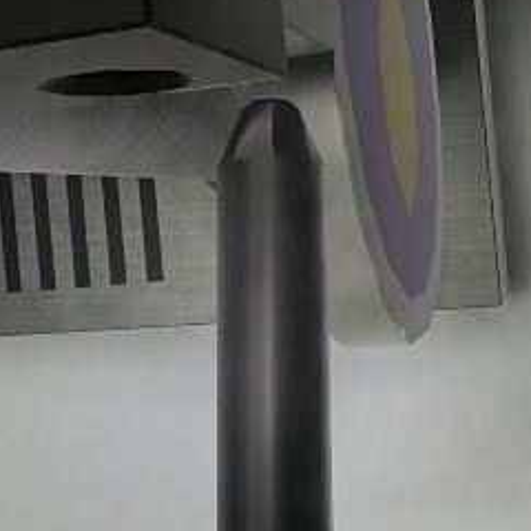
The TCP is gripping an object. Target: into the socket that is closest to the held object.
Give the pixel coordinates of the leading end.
(270, 104)
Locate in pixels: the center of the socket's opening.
(118, 78)
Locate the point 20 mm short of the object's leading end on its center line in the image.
(274, 442)
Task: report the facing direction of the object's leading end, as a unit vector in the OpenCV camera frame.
[-0.03, -0.98, 0.17]
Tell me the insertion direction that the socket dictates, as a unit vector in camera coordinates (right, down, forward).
[-0.09, -1.00, 0.00]
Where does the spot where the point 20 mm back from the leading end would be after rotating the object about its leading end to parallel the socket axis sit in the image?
(300, 432)
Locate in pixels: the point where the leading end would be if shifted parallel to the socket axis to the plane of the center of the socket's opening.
(267, 61)
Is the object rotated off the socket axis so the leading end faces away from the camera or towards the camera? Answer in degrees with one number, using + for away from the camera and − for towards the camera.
+9
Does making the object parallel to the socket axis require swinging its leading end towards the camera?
Yes
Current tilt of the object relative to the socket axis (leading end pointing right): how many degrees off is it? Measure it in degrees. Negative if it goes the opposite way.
+5
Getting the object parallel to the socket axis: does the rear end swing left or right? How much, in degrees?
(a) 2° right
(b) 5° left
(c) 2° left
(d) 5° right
d
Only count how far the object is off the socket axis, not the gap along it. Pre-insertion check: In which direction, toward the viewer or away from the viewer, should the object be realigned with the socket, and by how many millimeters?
Away from the viewer, 2.4 mm
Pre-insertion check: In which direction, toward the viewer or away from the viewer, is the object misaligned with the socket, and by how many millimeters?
Toward the viewer, 2.4 mm
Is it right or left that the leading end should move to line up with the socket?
Left
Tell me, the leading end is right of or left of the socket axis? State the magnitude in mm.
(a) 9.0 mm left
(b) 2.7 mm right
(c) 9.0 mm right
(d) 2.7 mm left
c
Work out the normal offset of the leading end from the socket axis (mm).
9.3 mm
